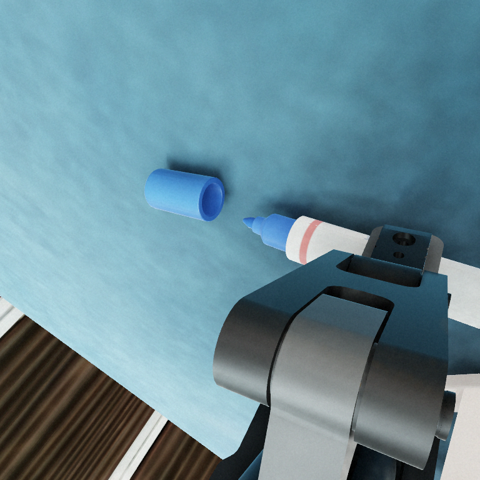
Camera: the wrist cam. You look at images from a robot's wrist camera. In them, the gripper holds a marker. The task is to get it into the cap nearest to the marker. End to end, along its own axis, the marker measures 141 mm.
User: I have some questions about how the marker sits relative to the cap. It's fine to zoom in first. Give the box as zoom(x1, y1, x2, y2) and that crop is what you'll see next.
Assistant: zoom(200, 130, 330, 260)
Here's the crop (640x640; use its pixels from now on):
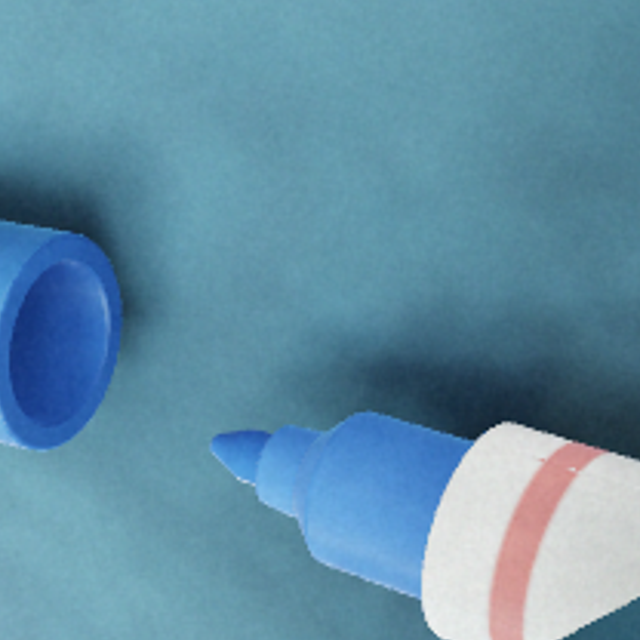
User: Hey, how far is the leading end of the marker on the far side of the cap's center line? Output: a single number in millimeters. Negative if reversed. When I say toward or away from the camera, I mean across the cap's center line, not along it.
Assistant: 7
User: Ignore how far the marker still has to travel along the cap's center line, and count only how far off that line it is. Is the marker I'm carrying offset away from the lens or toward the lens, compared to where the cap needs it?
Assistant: It's offset away from the lens.
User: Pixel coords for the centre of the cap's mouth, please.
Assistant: x=61, y=343
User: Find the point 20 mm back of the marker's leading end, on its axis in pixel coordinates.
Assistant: x=416, y=510
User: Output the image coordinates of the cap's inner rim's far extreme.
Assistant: x=104, y=354
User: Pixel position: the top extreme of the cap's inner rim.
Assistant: x=78, y=263
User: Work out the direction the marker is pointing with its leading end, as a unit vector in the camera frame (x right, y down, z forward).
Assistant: [-0.81, -0.30, 0.50]
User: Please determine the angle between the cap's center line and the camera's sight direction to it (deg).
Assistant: 55
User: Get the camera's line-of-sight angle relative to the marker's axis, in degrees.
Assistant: 60
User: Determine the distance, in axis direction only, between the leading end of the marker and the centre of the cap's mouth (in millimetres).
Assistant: 13
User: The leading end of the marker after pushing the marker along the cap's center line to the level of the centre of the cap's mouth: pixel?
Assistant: x=90, y=414
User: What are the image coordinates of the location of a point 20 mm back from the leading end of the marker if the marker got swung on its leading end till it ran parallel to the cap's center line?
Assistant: x=422, y=491
